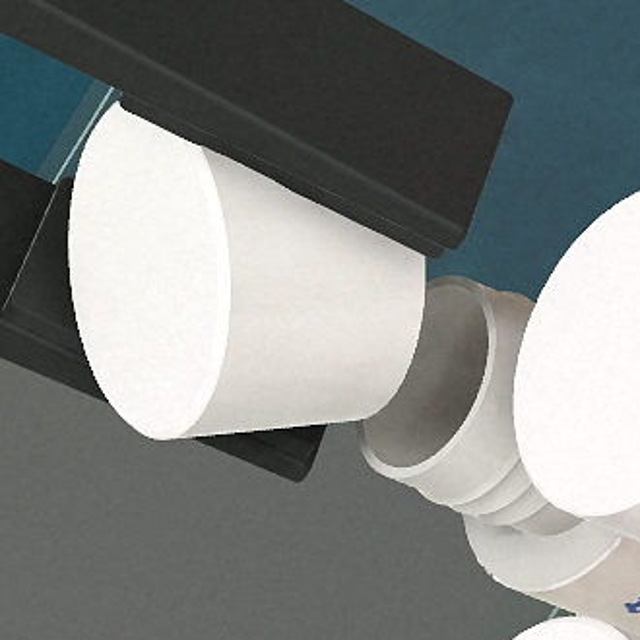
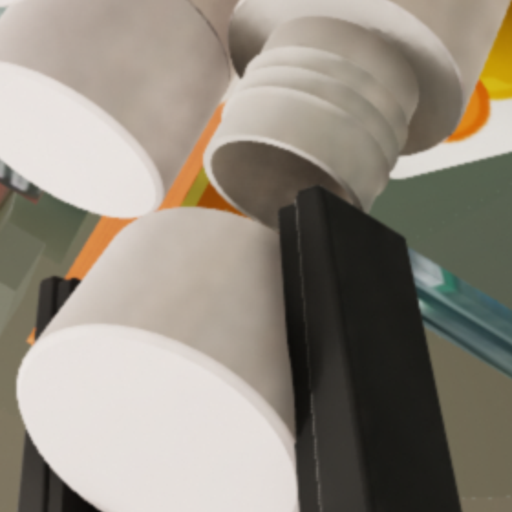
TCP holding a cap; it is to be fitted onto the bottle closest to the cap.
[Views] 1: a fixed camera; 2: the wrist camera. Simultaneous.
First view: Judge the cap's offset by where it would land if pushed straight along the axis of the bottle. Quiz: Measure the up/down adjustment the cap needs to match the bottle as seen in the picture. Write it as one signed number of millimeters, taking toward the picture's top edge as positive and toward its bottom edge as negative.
-10 mm

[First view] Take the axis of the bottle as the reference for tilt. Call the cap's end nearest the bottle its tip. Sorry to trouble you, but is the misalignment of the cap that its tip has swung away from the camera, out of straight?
No

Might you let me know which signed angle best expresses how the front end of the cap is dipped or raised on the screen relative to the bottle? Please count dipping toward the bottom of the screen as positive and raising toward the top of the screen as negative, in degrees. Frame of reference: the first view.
-24°

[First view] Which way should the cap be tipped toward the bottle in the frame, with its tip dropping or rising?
dropping

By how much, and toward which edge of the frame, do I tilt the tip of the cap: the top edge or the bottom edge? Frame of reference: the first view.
24° toward the bottom edge
